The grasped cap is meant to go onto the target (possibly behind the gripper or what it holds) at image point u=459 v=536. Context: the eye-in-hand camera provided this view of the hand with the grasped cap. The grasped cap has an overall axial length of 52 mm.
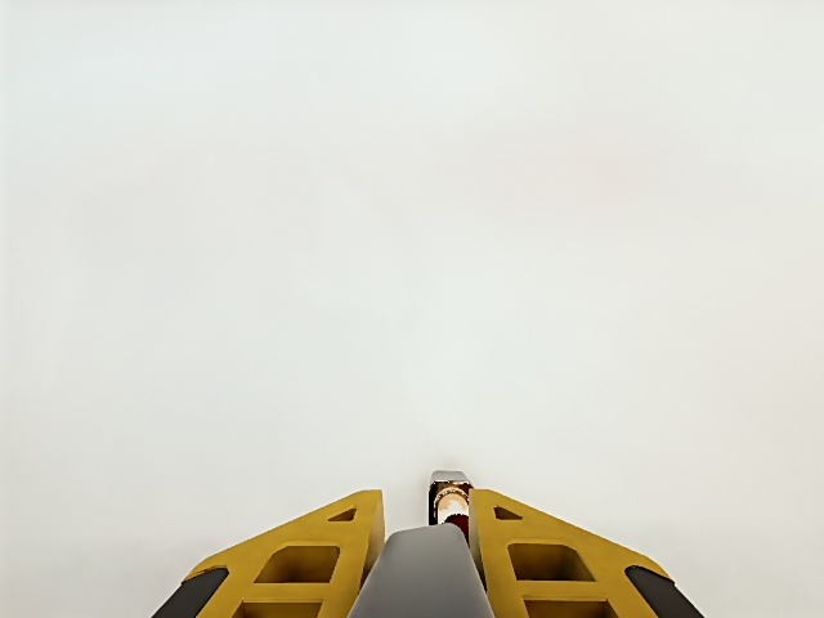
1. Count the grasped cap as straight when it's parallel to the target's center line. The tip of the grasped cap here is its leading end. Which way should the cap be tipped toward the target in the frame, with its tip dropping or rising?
rising

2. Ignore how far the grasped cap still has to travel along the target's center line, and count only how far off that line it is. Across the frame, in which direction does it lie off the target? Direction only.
left

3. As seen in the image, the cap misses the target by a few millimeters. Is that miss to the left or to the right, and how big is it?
To the left, 6.3 mm

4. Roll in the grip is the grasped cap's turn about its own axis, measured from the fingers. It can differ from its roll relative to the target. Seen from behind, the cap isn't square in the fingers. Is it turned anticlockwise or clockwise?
anticlockwise

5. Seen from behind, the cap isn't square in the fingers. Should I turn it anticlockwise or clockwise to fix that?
clockwise

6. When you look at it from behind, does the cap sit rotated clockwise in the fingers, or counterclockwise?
counterclockwise

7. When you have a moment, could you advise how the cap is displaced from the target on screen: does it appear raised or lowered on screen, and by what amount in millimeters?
Lowered, 2.3 mm
